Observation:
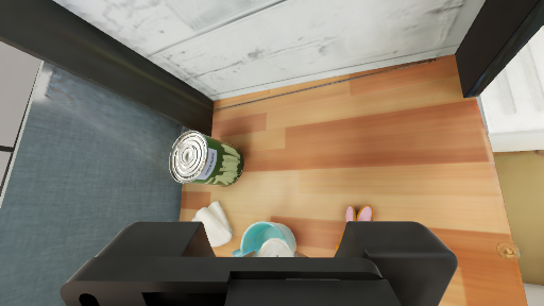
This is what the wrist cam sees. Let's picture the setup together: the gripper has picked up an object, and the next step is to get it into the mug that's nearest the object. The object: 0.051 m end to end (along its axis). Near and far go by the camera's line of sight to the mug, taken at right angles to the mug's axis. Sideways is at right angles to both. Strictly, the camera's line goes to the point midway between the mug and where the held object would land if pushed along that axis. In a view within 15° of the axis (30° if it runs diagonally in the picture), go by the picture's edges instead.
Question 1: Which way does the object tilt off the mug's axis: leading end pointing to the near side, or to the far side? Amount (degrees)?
Far side, 26°

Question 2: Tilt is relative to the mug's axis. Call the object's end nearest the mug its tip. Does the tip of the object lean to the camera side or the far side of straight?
It leans to the far side, by 26°.

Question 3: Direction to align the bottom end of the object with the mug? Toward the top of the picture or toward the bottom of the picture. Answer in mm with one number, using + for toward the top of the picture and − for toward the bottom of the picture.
9

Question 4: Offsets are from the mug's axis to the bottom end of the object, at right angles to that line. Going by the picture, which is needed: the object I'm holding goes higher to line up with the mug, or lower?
higher

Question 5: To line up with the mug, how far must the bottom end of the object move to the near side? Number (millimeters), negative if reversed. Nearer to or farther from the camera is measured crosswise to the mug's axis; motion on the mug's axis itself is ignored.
-20

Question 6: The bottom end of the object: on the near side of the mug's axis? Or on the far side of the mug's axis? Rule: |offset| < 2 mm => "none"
Near side
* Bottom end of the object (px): (275, 254)
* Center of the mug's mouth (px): (262, 250)
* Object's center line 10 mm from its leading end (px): (275, 256)
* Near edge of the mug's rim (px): (283, 239)
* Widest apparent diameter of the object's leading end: 35 px
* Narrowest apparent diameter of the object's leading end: 31 px
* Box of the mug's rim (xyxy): [241, 223, 286, 279]
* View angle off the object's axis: 8°
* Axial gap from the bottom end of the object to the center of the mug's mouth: 15 mm
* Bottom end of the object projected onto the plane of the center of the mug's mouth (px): (281, 251)
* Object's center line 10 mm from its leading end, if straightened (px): (270, 257)
